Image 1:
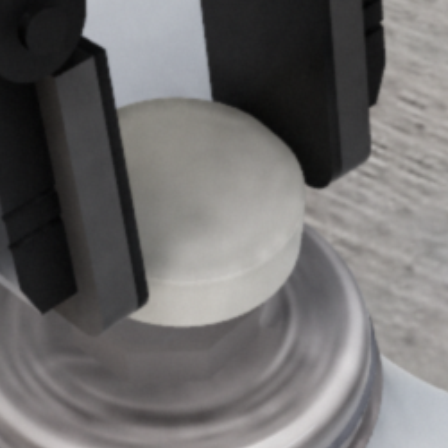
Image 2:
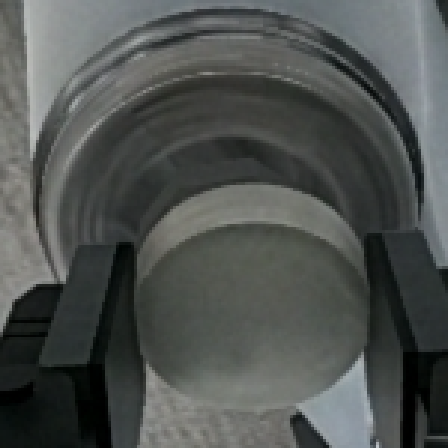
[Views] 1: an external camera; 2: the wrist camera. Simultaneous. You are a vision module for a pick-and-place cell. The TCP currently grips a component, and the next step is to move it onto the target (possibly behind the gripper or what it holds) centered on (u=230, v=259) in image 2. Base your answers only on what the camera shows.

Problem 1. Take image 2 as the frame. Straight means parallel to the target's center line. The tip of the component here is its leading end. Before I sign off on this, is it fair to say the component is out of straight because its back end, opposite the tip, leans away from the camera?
Yes

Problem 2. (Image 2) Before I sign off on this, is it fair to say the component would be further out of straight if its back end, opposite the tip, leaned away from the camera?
Yes

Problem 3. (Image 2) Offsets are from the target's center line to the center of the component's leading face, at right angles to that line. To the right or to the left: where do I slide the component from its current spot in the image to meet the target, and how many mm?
To the left, 2.7 mm

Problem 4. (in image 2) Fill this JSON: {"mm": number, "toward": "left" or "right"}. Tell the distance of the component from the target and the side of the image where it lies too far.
{"mm": 2.7, "toward": "right"}
